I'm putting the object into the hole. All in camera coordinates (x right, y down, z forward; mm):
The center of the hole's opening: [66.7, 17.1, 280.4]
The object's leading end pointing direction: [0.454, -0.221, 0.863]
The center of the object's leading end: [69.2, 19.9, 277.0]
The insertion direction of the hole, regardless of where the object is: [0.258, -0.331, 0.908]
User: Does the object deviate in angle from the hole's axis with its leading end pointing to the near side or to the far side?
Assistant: far side
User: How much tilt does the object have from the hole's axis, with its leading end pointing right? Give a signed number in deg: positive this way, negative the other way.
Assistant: 12
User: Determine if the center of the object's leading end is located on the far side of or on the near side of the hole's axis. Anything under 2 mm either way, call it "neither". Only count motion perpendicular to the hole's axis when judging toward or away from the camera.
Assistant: neither
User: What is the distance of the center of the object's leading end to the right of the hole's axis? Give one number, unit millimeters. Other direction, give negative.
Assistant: 3
